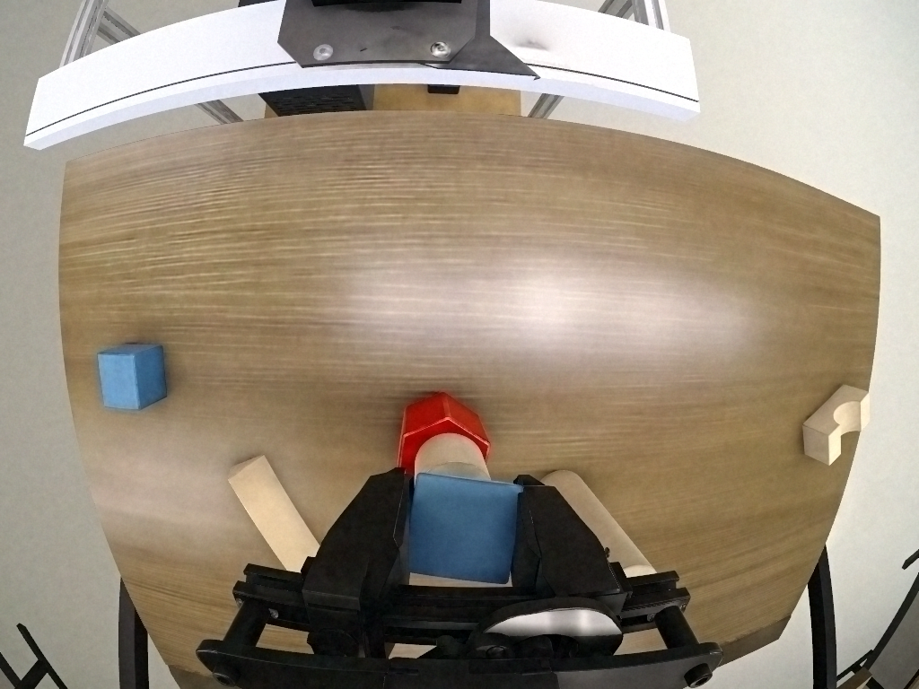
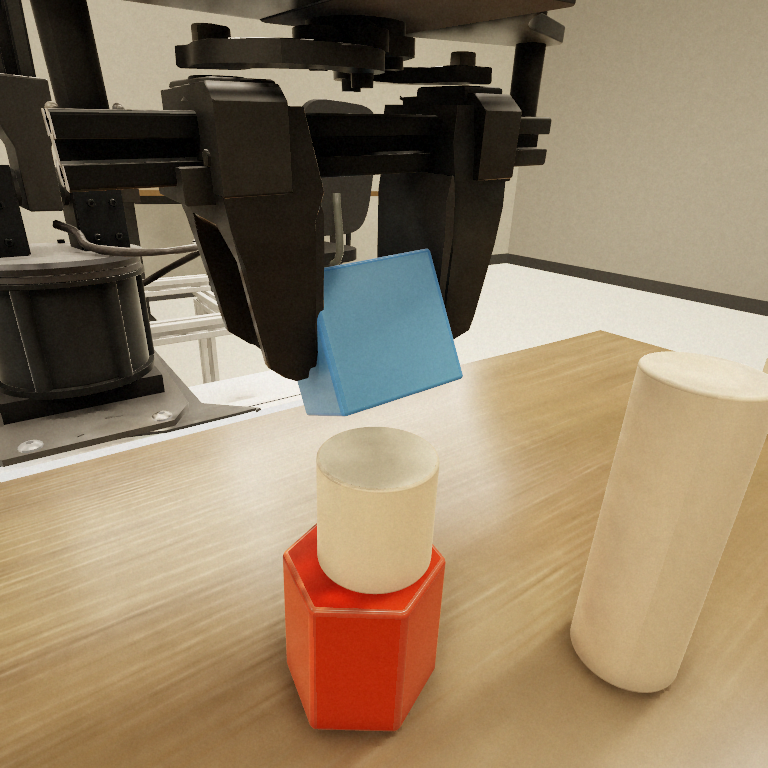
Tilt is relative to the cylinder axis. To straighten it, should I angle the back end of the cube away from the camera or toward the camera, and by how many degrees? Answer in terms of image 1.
Away from the camera, 25.6 degrees
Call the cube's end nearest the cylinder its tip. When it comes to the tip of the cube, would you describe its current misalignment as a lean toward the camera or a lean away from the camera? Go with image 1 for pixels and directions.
Away
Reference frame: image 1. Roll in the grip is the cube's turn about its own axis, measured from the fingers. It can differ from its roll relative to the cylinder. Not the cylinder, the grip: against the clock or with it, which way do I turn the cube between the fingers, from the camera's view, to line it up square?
against
